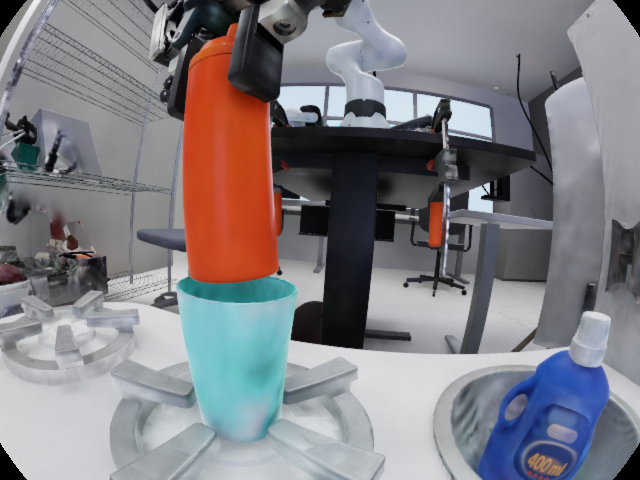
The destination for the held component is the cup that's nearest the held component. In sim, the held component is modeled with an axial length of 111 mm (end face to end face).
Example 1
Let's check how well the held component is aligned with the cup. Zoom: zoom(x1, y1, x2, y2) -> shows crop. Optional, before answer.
zoom(70, 70, 390, 390)
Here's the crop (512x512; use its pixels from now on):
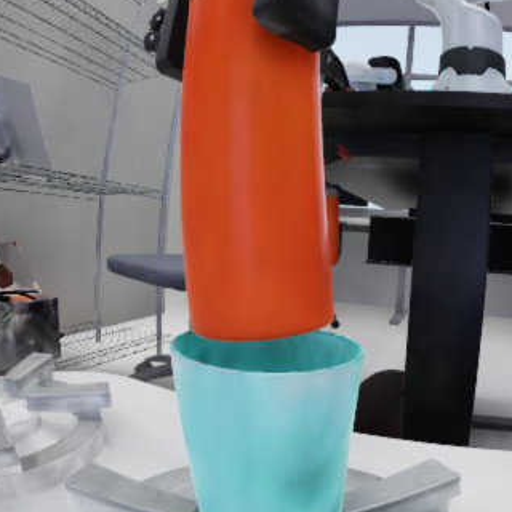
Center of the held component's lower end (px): (263, 325)
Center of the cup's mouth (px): (267, 344)
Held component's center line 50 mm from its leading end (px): (254, 122)
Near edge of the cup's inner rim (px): (267, 373)
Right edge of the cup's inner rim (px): (357, 346)
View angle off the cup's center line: 76 degrees
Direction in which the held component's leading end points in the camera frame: [0.04, 0.99, 0.10]
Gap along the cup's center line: 0.0048 m
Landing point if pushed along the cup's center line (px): (262, 343)
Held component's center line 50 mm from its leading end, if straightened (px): (278, 122)
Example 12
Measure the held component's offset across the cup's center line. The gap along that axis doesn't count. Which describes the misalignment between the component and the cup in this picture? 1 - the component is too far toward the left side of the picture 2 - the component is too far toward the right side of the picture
1
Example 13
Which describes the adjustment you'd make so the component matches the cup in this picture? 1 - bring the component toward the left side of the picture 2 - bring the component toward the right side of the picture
2
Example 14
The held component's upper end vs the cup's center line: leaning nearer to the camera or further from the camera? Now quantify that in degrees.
0 degrees
